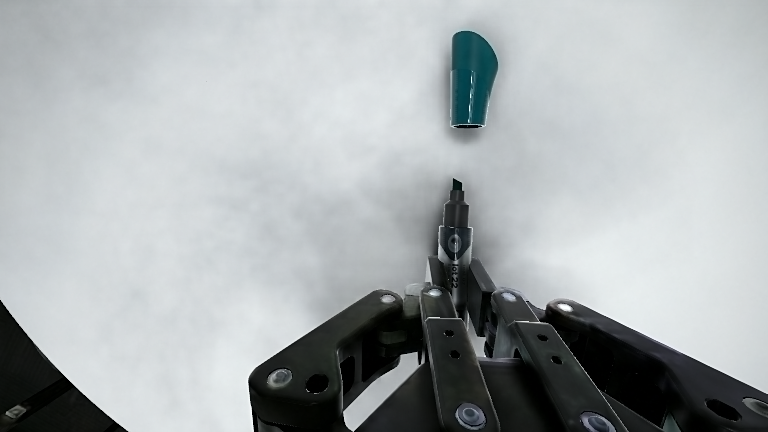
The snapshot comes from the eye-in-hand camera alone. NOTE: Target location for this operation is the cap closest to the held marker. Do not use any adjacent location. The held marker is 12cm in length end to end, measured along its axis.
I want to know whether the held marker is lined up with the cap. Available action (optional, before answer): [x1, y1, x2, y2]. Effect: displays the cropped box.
[370, 110, 540, 280]
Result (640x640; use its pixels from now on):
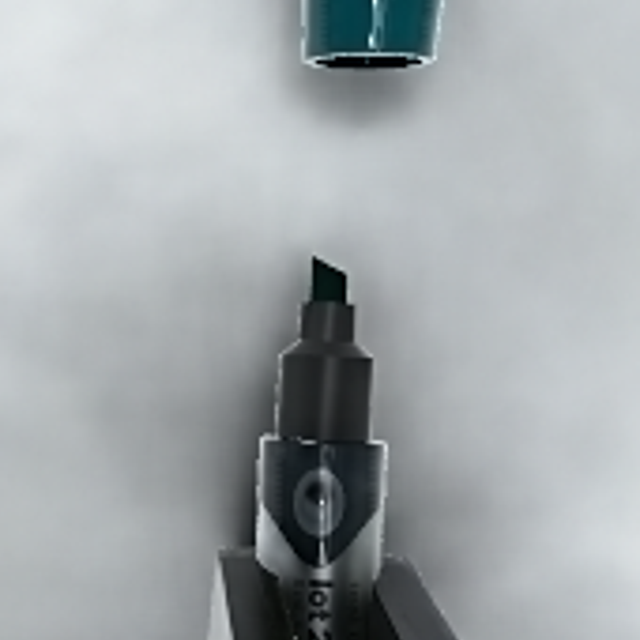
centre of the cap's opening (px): (368, 62)
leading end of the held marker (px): (324, 257)
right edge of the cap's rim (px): (423, 61)
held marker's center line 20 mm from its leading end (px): (317, 407)
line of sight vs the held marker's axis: 84°
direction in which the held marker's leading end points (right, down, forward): [0.04, -1.00, -0.02]
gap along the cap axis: 25 mm
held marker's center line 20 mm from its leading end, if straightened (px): (315, 405)
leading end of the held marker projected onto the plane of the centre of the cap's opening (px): (335, 63)
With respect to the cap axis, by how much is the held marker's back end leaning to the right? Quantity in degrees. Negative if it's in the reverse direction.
1
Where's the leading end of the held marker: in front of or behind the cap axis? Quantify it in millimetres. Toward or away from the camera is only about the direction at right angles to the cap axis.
Can't tell exactly from this view: probably between 6 mm in front and 10 mm behind. A closer look or another angle would help.
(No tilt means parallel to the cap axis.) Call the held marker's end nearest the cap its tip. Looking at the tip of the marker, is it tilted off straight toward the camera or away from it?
Away
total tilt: 8°
